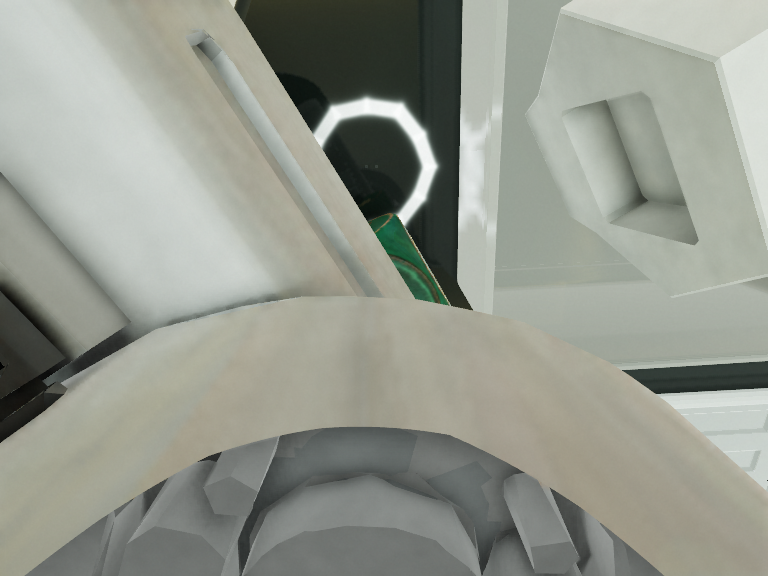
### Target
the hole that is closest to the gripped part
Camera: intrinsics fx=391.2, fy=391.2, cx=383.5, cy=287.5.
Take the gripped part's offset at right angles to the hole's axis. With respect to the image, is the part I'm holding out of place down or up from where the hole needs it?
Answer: up
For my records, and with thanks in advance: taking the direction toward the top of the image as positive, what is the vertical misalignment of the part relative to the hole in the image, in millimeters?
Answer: +7 mm
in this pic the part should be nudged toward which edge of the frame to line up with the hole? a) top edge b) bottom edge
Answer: b
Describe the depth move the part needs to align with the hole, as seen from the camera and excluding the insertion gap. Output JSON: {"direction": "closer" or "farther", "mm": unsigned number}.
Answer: {"direction": "closer", "mm": 6}
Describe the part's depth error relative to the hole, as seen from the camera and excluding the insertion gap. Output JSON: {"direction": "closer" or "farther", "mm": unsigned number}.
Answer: {"direction": "farther", "mm": 6}
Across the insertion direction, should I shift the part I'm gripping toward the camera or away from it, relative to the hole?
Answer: I should shift it toward the camera.
